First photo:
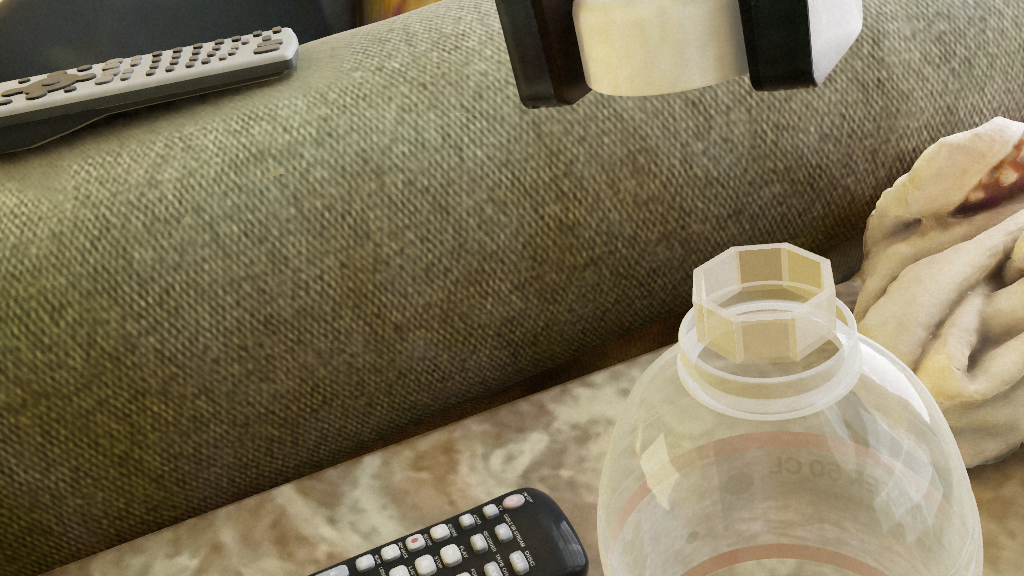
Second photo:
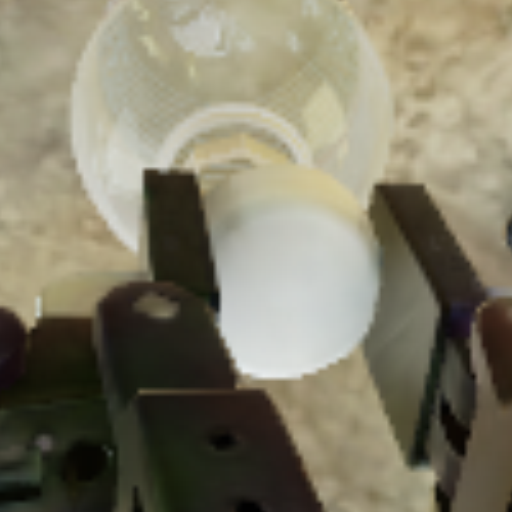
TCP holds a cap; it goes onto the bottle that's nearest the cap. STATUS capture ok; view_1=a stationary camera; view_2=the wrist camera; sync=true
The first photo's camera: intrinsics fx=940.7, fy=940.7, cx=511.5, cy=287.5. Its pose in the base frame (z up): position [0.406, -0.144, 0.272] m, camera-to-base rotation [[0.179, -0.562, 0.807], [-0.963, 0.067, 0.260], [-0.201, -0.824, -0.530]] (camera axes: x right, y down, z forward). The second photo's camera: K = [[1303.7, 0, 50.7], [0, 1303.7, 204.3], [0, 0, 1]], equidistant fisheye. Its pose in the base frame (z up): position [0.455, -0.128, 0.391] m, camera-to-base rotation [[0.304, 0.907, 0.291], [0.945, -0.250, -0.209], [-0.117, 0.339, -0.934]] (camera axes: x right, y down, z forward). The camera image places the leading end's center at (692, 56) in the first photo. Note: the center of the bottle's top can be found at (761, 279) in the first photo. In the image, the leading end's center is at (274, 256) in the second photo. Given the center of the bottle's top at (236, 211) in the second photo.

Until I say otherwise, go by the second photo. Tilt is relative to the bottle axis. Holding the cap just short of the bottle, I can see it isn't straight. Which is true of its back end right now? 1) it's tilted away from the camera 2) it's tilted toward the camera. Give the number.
1
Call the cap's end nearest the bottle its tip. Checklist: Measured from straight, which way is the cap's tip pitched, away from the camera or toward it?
The tip is pitched 4° toward the camera.
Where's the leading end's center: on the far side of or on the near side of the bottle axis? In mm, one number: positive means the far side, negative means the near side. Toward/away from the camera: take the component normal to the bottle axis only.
-7.0
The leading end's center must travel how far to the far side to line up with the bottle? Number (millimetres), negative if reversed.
7.0
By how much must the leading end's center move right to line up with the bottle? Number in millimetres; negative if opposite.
-5.1
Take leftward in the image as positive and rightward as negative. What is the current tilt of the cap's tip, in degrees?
5°
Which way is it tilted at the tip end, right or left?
left
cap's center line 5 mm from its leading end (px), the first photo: (685, 17)
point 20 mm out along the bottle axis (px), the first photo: (752, 159)
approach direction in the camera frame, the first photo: [0.20, 0.82, 0.53]
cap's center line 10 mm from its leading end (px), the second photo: (285, 290)
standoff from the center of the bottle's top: 37.8 mm
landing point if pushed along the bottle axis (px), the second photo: (264, 167)
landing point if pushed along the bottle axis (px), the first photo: (718, 305)
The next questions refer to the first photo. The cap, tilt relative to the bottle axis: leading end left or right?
right
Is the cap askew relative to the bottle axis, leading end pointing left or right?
right
